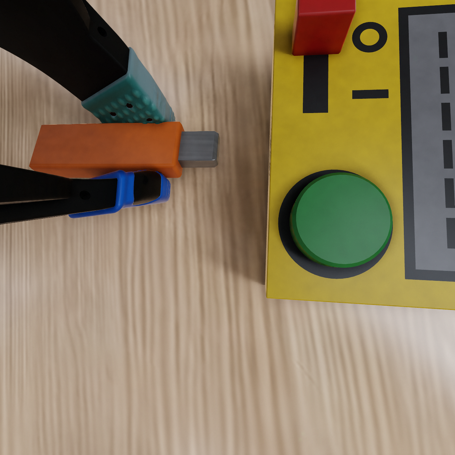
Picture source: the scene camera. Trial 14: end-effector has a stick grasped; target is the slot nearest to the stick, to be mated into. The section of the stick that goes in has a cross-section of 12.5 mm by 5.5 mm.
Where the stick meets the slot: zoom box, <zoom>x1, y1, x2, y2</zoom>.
<zoom>90, 40, 340, 290</zoom>
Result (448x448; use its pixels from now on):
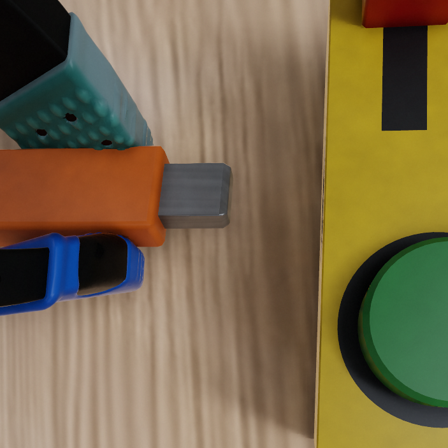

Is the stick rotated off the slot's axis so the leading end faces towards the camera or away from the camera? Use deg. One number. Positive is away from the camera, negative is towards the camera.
0

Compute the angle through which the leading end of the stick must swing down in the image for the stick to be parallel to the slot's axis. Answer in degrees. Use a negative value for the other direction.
0

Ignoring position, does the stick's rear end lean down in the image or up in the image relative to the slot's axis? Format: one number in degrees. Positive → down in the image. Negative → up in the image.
0

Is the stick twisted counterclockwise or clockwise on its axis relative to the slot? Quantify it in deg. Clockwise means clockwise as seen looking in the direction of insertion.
counterclockwise, 11°

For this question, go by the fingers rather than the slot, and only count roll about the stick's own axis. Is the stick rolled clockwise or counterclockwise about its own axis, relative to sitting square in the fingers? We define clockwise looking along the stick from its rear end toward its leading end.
counterclockwise
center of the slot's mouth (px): (322, 202)
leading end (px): (230, 195)
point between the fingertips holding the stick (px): (136, 220)
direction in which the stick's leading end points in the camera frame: [0.99, 0.02, -0.12]
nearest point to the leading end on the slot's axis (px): (233, 202)
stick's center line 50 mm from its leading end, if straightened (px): (5, 196)
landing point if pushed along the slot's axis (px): (323, 195)
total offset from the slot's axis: 5 mm
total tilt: 1°
